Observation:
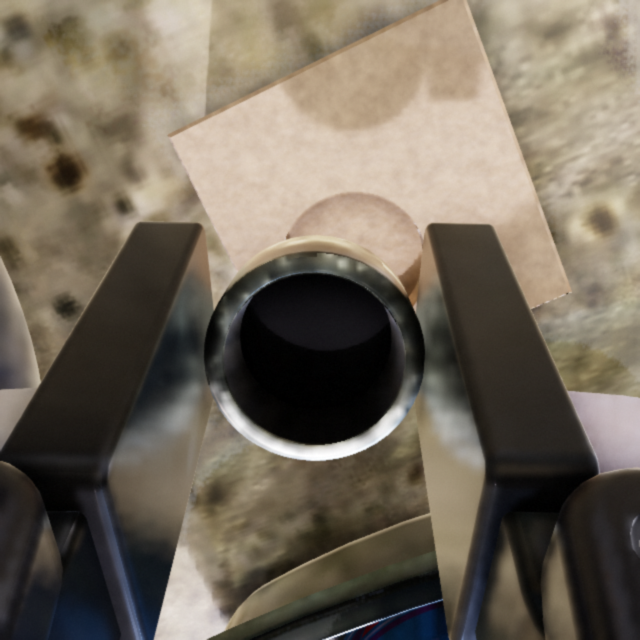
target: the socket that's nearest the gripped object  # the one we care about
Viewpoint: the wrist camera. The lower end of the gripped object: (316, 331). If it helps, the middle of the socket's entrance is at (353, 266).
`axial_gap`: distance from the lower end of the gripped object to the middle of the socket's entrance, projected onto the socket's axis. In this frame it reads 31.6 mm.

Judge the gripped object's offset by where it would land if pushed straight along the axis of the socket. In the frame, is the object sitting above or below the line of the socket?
Below
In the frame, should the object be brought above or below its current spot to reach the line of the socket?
Above
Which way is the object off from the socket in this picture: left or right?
left
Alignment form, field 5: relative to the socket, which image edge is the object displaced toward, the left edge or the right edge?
Left edge
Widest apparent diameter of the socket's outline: 148 px
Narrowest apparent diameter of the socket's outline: 143 px
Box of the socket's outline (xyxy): [280, 191, 427, 336]
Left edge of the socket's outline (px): (280, 266)
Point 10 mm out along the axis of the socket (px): (355, 280)
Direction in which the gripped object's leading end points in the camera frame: [0.01, -0.29, 0.96]
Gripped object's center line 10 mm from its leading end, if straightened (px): (313, 360)
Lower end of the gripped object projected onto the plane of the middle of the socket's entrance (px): (321, 273)
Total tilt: 0°
